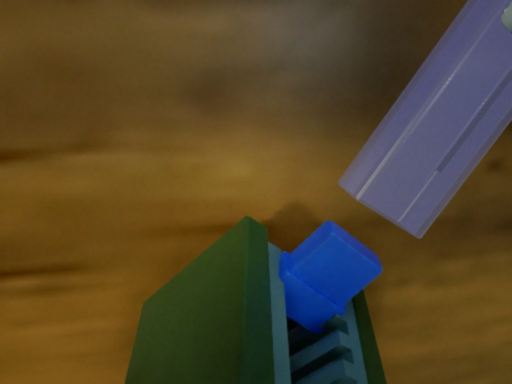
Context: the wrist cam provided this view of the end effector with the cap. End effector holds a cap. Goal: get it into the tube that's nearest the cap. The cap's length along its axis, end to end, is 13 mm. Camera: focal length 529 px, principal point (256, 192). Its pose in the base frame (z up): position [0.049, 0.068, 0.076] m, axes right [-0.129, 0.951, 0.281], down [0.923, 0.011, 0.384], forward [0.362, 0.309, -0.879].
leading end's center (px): (356, 244)
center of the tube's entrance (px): (378, 211)
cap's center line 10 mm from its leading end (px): (301, 293)
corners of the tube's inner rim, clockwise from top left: (340, 185), (398, 221), (416, 236), (356, 199)
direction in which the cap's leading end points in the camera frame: [0.65, -0.67, -0.35]
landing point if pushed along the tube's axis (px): (382, 209)
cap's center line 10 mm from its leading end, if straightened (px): (309, 307)

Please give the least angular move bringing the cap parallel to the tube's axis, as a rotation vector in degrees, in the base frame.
[-6, -12, 3]

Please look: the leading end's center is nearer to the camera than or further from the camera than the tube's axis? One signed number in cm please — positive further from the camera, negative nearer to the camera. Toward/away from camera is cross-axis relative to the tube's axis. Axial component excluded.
+0.63

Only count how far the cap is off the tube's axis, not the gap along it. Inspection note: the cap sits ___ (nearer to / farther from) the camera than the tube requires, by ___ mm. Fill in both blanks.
Farther from, 6.3 mm

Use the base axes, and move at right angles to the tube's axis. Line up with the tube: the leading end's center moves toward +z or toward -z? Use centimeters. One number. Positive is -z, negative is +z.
-0.48

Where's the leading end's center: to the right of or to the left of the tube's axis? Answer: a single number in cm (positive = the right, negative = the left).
+0.02

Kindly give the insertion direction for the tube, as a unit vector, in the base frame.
[-0.89, 0.47, 0.00]

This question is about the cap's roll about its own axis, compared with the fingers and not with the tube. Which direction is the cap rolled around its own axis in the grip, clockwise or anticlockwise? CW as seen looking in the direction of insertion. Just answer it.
anticlockwise

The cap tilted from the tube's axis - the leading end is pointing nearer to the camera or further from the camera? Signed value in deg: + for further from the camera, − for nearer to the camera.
-8

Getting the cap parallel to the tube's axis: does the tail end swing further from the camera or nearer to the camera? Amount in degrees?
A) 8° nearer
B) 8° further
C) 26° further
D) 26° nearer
A

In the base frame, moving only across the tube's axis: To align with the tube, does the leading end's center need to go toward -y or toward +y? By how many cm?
0.37 cm -y

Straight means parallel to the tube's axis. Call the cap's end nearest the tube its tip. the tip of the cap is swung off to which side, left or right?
right

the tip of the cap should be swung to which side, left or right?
left

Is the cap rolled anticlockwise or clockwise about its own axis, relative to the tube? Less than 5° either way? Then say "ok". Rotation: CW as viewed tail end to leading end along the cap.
anticlockwise
